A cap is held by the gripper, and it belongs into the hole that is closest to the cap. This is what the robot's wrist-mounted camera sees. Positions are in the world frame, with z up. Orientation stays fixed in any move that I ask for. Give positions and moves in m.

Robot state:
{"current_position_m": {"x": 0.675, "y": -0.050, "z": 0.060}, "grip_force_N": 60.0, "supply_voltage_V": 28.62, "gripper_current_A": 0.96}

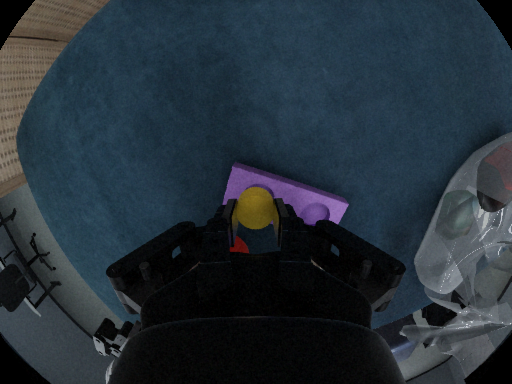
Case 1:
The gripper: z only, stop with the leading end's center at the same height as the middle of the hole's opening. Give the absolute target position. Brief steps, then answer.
Now at {"x": 0.675, "y": -0.050, "z": 0.060}
Move by {"x": 0.000, "y": 0.000, "z": -0.030}
x: 0.675 + 0.000 = 0.675
y: -0.050 + 0.000 = -0.050
z: 0.060 - 0.030 = 0.030
=> {"x": 0.675, "y": -0.050, "z": 0.030}
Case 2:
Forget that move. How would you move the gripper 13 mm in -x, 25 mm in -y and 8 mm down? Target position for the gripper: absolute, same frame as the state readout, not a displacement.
{"x": 0.662, "y": -0.075, "z": 0.052}
